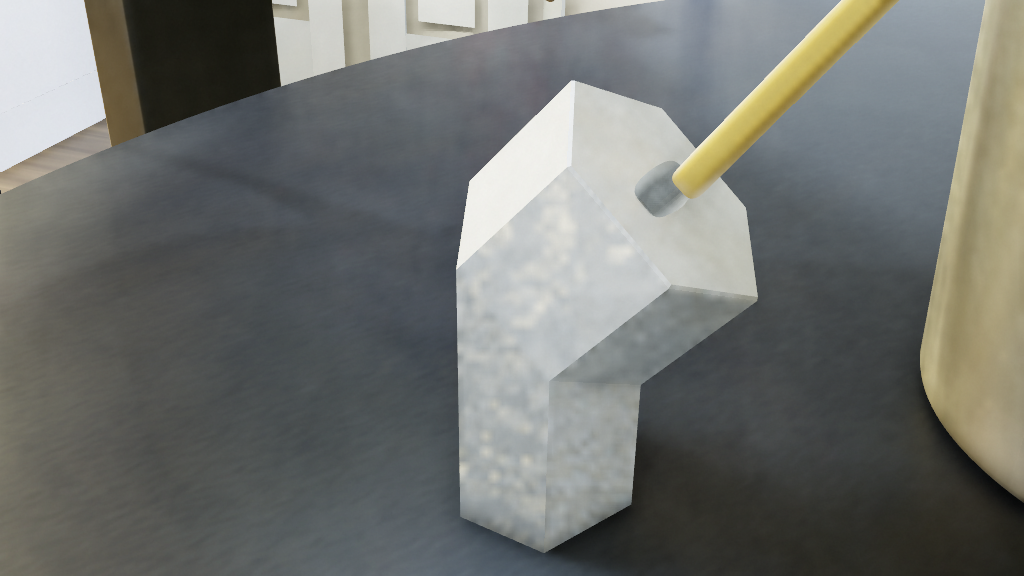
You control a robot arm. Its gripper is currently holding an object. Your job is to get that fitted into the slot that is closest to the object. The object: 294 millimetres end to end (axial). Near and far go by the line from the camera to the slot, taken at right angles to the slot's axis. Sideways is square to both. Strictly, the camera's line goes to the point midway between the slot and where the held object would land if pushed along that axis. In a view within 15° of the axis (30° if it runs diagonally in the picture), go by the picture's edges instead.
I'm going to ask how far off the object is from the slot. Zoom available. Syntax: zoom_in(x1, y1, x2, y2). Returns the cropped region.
zoom_in(590, 0, 940, 350)
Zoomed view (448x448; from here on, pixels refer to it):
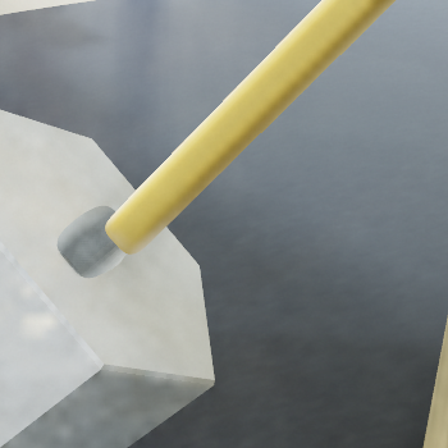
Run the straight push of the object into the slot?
Not yet. Tilt the object's tail end 3.0 deg toward the bottom of the picture, pivoting on its leading end. Shift the object 1.7 mm toward the top of the picture. Then slide it straight in.
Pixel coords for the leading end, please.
(129, 231)
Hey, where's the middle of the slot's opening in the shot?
(97, 241)
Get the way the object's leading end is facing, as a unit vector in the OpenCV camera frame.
[-0.58, 0.57, 0.58]
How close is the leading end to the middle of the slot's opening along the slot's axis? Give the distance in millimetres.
4.2 mm
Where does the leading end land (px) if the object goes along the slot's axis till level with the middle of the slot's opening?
(107, 249)
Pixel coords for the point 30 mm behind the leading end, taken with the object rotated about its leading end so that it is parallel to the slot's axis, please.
(304, 84)
